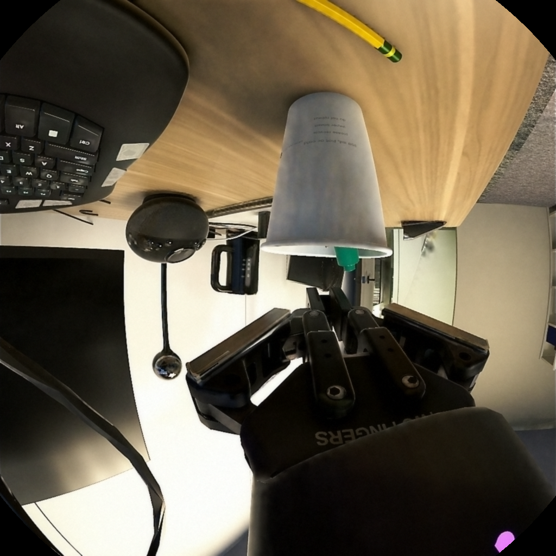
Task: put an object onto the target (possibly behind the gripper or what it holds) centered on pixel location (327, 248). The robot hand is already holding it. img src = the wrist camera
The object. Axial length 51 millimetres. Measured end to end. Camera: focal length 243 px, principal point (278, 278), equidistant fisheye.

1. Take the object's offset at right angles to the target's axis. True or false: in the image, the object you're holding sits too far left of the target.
True
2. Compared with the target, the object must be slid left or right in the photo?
Right
